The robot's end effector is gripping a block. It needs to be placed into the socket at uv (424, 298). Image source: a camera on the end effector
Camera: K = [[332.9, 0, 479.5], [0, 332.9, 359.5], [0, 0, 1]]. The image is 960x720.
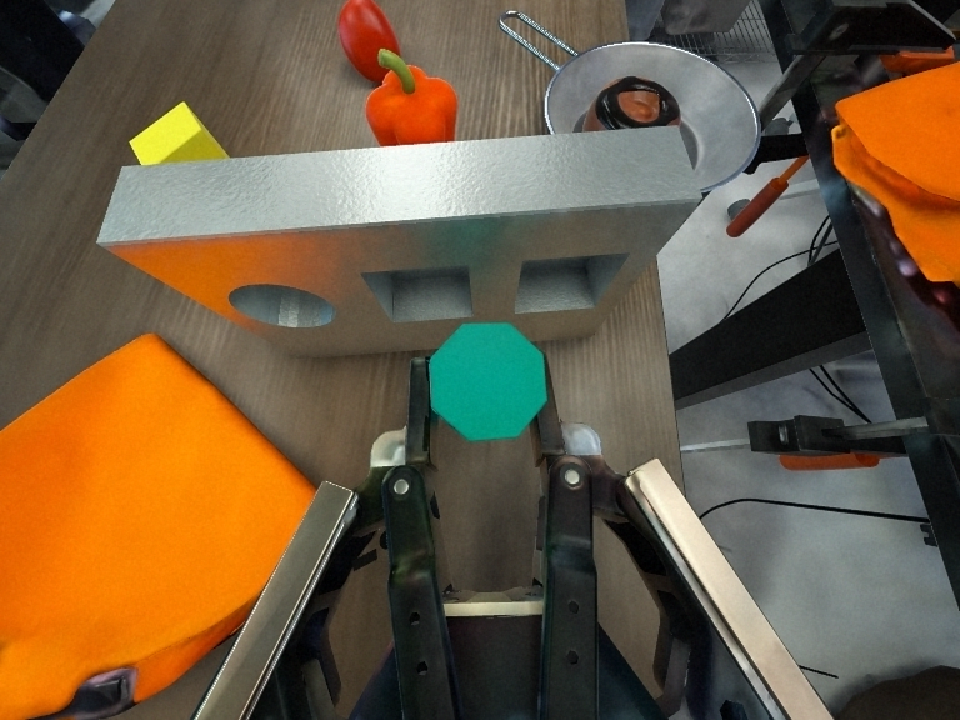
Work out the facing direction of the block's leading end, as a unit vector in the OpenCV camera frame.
[-0.06, -0.99, 0.12]
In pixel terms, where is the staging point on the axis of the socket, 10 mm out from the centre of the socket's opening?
[425, 320]
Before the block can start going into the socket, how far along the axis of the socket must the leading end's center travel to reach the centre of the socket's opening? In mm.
19 mm
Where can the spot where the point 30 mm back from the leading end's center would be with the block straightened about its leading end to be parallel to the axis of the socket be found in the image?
[482, 415]
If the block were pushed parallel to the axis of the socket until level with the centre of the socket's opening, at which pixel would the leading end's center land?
[473, 291]
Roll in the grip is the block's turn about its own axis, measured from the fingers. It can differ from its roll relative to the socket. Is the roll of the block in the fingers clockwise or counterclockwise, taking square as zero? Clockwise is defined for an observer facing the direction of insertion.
clockwise
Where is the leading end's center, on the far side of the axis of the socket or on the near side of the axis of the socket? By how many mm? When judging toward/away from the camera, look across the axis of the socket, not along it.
near side, 4 mm
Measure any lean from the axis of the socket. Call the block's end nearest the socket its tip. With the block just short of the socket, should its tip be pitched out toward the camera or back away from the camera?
Back away from the camera
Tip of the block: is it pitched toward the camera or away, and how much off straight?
Toward, 11°
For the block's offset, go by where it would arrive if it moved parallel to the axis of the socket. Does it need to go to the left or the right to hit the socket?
left
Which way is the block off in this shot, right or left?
It's off to the right.
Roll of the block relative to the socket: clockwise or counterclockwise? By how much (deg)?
clockwise, 11 degrees
